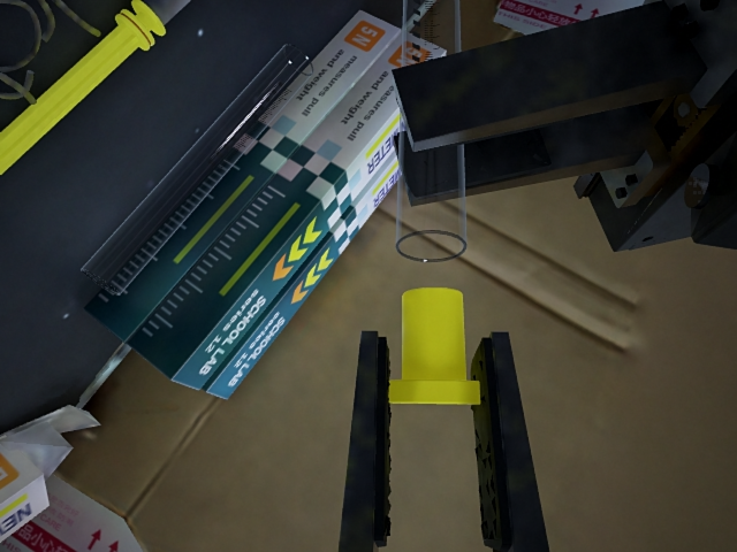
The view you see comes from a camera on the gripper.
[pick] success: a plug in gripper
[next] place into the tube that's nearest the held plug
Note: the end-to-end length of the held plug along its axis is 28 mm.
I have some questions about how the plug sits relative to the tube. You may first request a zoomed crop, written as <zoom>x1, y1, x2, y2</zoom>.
<zoom>270, 200, 530, 460</zoom>
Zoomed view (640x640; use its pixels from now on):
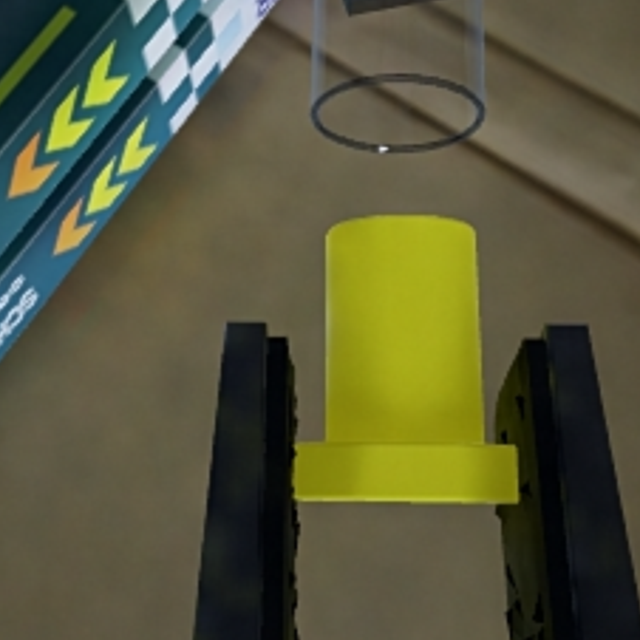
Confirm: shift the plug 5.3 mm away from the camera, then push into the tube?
No. That move goes the wrong way. Swing the plug's tail end 7.1° towards the camera, pivoting on its leading end. Shift the plug 5.3 mm towards the camera. Then guide it straight in.
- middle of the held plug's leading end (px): x=400, y=230
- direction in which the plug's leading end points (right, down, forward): [0.01, -0.97, 0.26]
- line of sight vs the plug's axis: 77.2°
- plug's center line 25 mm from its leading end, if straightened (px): x=400, y=463
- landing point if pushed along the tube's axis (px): x=400, y=139
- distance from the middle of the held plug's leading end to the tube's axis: 5.3 mm
